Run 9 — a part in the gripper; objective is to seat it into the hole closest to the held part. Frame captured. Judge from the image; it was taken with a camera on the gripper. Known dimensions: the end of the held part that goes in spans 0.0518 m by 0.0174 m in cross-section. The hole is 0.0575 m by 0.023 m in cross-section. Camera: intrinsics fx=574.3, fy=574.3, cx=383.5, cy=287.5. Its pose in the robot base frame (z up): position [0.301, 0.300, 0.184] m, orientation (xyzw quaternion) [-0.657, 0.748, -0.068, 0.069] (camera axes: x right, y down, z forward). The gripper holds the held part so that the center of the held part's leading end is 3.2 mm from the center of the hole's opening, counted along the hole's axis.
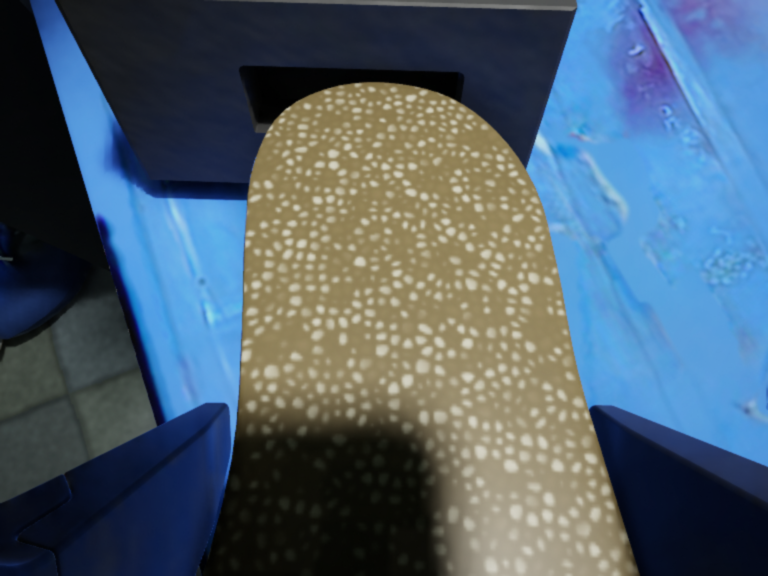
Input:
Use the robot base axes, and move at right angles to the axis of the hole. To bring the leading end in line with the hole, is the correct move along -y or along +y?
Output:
+y
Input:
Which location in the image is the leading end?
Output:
(384, 107)
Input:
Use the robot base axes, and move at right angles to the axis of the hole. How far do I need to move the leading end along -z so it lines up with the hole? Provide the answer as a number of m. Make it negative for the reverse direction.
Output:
0.0021
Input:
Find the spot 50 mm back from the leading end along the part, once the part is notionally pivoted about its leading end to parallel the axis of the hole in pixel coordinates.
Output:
(375, 267)
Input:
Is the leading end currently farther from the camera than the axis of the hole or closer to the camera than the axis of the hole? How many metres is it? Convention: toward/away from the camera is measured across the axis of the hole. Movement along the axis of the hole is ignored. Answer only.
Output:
Closer, 0.0029 m
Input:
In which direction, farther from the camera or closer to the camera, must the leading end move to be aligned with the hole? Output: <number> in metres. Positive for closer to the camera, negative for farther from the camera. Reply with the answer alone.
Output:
-0.0029
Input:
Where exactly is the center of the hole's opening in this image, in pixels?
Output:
(352, 104)
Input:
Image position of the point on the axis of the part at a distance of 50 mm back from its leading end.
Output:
(381, 267)
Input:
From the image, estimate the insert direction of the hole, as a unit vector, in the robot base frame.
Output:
[0.93, -0.16, -0.33]
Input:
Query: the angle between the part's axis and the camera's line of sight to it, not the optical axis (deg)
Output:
42 degrees
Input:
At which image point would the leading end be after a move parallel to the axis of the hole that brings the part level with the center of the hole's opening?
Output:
(385, 99)
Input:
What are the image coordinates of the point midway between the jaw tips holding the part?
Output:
(398, 431)
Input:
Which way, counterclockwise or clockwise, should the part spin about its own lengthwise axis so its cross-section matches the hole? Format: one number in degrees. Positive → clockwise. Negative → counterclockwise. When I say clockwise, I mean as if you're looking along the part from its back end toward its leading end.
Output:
-3
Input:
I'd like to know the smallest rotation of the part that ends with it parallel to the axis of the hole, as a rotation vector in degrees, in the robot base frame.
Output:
[-1, 0, -1]
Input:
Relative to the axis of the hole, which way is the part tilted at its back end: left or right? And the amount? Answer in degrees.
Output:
Right, 1 degree
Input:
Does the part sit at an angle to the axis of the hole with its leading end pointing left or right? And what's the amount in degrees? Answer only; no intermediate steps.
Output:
Left, 1 degree
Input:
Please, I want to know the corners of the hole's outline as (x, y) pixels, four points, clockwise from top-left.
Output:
(237, 65), (465, 72), (455, 139), (254, 132)
